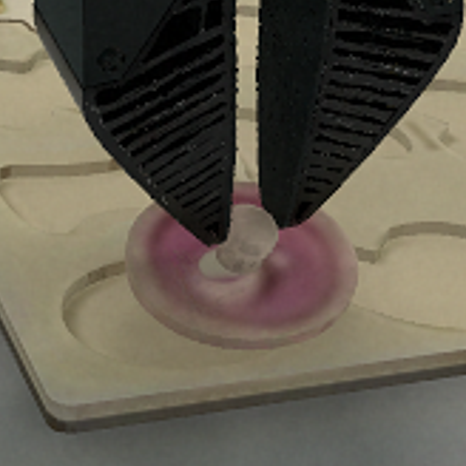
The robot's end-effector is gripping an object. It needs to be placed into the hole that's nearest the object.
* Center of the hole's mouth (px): x=182, y=309
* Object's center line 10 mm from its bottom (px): x=254, y=235
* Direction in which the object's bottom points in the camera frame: [-0.26, 0.65, 0.71]
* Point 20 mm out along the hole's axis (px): x=190, y=216
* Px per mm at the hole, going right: 5.3
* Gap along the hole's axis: 7.7 mm
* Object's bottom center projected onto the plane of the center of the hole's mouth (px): x=238, y=305

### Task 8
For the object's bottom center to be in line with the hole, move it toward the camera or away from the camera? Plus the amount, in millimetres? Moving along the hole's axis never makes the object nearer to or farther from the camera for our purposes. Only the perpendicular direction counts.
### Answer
Toward, 3.4 mm

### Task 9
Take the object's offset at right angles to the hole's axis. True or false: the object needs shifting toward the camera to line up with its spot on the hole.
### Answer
True

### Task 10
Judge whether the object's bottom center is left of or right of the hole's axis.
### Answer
Right

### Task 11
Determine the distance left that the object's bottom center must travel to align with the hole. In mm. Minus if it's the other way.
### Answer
10.6

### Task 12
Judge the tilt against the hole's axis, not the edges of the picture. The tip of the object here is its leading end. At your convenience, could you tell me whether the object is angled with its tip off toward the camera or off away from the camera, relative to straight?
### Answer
Away

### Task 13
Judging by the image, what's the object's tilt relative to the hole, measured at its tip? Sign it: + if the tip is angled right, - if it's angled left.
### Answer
-8°
